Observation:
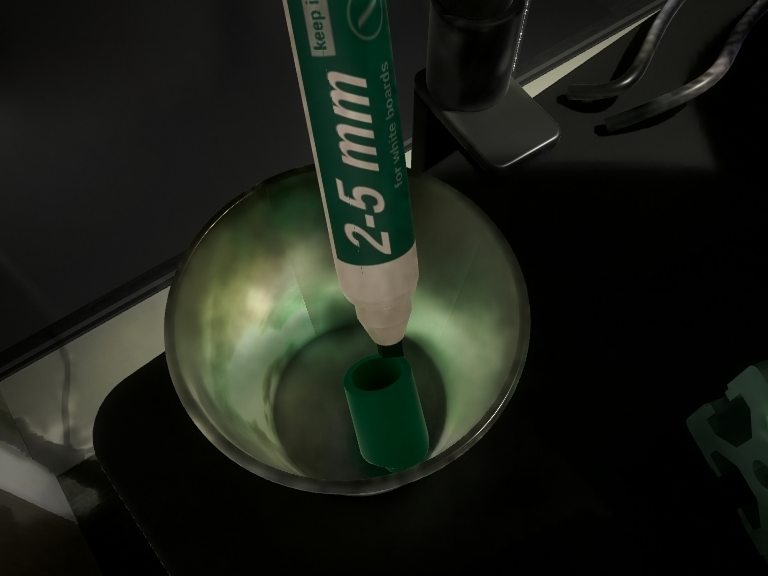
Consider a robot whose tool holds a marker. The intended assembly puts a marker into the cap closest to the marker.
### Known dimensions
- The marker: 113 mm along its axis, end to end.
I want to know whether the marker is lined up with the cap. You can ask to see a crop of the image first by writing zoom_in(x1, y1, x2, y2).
zoom_in(300, 230, 520, 450)
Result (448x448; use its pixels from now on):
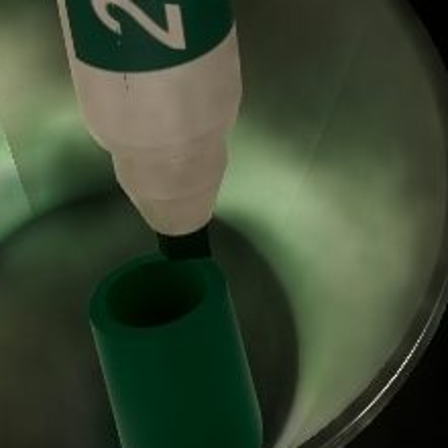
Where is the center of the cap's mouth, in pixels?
(156, 292)
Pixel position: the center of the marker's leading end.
(191, 258)
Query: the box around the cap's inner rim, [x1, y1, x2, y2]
[104, 259, 208, 327]
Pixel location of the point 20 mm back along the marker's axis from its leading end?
(168, 111)
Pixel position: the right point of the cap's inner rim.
(208, 277)
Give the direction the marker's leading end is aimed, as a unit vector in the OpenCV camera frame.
[0.13, 0.81, 0.57]
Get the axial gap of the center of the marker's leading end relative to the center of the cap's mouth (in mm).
6
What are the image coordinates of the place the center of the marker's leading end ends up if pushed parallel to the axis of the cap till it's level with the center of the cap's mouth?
(202, 297)
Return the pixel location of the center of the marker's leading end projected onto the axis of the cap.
(145, 253)
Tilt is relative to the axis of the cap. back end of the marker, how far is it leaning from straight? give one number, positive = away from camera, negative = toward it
-6°
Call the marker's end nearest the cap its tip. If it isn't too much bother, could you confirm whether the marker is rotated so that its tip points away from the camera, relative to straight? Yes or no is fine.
Yes
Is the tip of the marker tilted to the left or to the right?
The tip is tilted to the left.
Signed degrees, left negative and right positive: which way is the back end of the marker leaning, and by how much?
+5°
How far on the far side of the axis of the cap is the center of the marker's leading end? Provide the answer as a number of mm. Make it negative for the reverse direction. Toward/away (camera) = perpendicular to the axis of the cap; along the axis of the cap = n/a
-3
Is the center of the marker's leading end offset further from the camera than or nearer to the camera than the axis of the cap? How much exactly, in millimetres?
3 mm nearer
